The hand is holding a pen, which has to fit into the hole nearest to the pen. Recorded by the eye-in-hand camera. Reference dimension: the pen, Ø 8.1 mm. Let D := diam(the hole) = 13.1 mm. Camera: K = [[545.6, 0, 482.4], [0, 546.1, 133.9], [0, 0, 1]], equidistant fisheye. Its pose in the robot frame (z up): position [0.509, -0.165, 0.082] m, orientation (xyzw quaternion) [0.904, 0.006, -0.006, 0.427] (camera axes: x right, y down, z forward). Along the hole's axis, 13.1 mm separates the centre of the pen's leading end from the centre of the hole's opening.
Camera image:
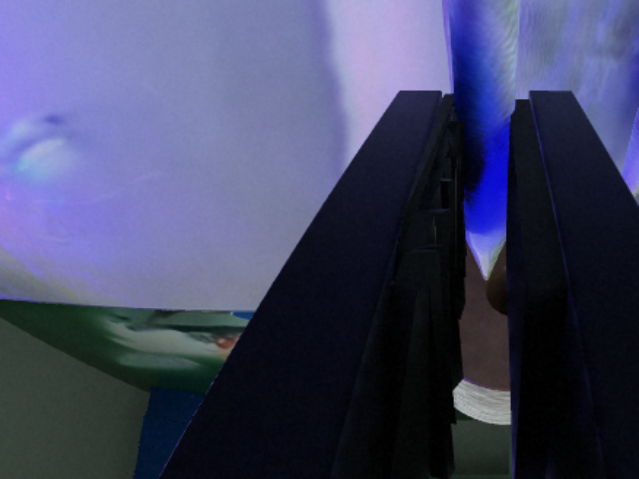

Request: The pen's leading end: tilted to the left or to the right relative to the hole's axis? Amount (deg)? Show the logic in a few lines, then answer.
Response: Leading end at (486, 278)
50 mm back along its center line: (484, 120)
If it were straight, that would be at (490, 126)
The difference has a component of 6.3 px to the left
At about 7.18 px/mm, that's 6.3 / 7.18 = 0.9 mm
Its rear end leans asin(0.9 / 50) = 1° that way, so its leading end points to the right
Answer: 1° right
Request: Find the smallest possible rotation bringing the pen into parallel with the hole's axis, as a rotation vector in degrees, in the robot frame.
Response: [1, 0, -1]
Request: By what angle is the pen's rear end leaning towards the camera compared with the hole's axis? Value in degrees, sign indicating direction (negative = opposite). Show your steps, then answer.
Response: If it were straight, the pen would be seen about 24° from end-on
It's seen about 26° from end-on
Its rear end leans 26 - 24 = 2° further from the camera, so its leading end points nearer to the camera
Answer: -2
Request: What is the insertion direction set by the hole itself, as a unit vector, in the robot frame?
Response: [0.00, -1.00, 0.00]
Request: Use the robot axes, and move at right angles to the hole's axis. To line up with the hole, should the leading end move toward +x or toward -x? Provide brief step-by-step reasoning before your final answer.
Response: Move to the right ≈ 6.4 mm, along [1.00, 0.00, 0.08]
Move further from the camera ≈ 3.2 mm, along [0.08, 0.00, -1.00]
x: 6.4 × 1.0 + 3.2 × 0.08 = 6.7 mm
Answer: +x
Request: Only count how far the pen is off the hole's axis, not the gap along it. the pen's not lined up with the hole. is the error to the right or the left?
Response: to the left
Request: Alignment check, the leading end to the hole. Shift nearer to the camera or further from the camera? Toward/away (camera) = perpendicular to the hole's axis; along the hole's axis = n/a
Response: Further
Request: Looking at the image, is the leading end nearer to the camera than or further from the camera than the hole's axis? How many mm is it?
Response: 3.2 mm nearer
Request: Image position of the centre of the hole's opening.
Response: (513, 290)
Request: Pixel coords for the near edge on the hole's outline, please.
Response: (511, 316)
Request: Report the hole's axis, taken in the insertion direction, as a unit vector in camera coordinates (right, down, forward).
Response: [-0.01, 0.64, 0.77]
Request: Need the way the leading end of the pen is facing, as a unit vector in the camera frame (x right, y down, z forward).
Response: [0.01, 0.65, 0.76]
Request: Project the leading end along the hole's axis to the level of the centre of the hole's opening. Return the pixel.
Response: (485, 300)
